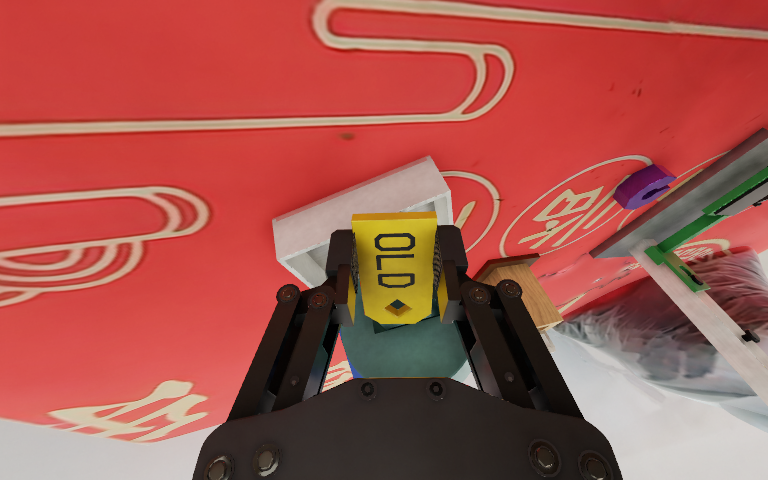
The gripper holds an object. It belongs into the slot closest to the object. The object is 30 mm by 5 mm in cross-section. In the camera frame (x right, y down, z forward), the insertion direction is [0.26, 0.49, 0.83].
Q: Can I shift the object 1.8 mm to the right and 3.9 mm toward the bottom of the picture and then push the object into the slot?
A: Not yet. That move goes the wrong way. Tilt the object's tail end 11° to the left and 21° toward the bottom of the picture, pivoting on its leading end. Turn it 10° anticlockwise, as seen from its tail end. Shift the object 1.8 mm to the right and 3.9 mm toward the top of the picture. Then push it straight in.
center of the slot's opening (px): (405,316)
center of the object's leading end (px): (398,319)
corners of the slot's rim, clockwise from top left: (371,316), (435,298), (440,315), (374,334)
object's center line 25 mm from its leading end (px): (396,282)
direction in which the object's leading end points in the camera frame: [0.05, 0.78, 0.62]
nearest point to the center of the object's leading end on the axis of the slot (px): (401,311)
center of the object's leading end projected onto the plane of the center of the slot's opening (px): (401,324)
